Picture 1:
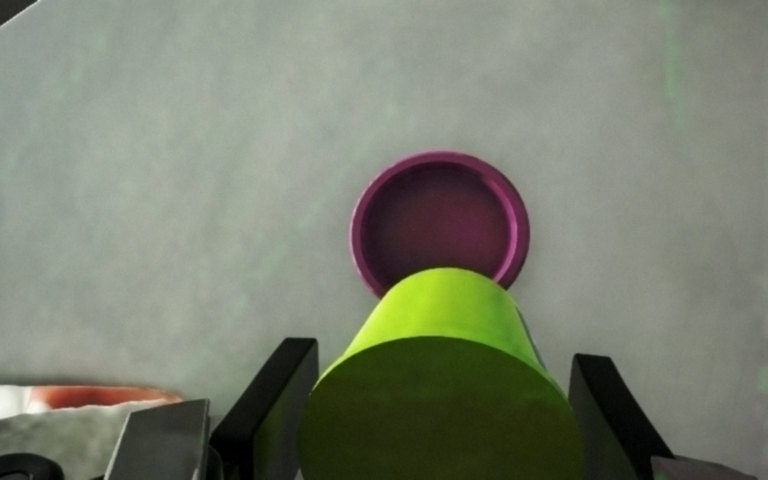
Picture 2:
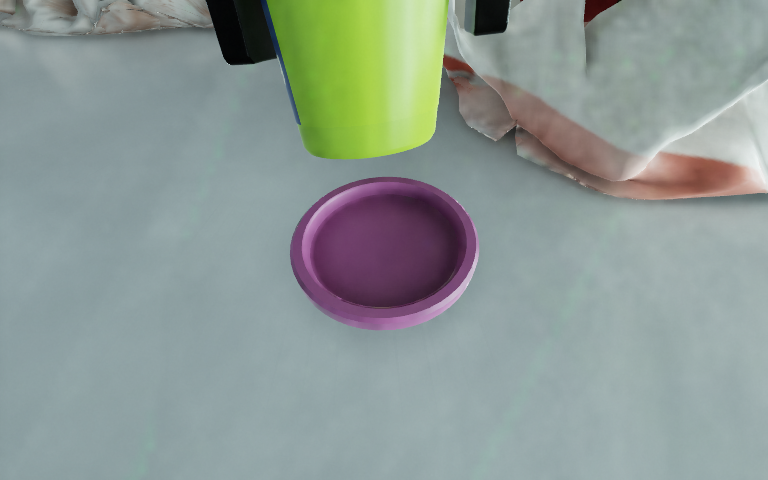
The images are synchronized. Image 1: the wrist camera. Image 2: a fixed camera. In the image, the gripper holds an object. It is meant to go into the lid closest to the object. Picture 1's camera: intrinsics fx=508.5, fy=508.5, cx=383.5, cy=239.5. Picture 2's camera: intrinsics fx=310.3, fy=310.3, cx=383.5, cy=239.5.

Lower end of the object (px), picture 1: (447, 332)
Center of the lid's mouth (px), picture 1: (436, 233)
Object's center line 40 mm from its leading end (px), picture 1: (446, 432)
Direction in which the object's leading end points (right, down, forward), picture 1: [0.12, -0.27, 0.95]
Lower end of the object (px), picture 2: (369, 139)
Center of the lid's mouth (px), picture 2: (383, 236)
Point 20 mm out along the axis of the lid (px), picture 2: (378, 182)
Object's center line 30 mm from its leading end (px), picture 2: (353, 12)
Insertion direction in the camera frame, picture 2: [0.05, 0.58, 0.82]
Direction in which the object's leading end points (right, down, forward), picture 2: [0.11, 0.84, 0.54]
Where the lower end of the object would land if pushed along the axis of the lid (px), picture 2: (372, 169)
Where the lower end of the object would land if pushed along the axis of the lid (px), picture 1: (450, 329)
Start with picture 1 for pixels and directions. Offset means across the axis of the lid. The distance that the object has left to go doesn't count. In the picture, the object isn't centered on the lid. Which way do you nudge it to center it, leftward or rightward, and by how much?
Leftward, 4 mm
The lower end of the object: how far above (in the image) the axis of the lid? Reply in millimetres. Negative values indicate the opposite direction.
-27
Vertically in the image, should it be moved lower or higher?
Higher
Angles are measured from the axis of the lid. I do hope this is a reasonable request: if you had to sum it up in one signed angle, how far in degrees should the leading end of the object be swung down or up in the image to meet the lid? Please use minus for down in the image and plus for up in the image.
-22.0°
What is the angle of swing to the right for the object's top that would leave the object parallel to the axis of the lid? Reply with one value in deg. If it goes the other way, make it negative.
-3.8
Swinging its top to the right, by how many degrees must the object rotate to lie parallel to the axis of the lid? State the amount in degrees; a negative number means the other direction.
-3.8
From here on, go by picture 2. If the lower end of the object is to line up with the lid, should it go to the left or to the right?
Right
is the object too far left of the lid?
yes
